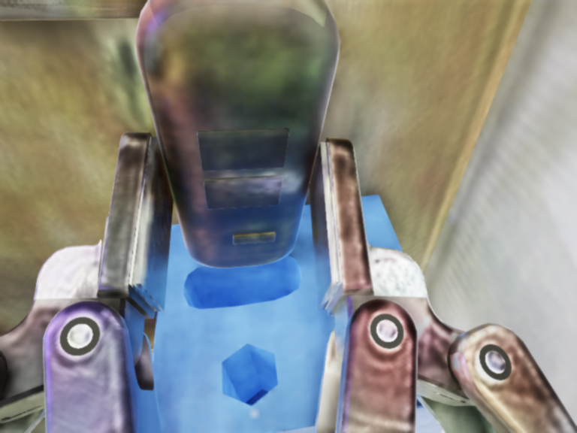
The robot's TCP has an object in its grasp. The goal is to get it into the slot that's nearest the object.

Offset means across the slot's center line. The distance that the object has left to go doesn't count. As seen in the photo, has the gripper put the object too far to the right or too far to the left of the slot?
It has put it too far to the right.

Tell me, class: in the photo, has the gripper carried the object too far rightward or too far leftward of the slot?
It has carried it too far rightward.

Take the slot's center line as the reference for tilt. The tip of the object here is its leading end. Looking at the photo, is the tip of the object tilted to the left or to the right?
To the left.

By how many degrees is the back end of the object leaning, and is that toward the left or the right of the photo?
6°, toward the right.

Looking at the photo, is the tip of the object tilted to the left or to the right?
To the left.

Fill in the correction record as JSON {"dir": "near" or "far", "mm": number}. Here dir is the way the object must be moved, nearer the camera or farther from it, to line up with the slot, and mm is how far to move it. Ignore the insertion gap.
{"dir": "near", "mm": 9}

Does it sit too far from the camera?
Yes.

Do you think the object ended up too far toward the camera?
No

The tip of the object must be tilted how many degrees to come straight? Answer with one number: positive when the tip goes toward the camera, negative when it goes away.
+12°

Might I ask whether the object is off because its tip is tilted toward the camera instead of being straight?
No

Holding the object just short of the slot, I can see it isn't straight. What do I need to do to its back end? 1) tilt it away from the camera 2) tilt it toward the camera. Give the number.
1
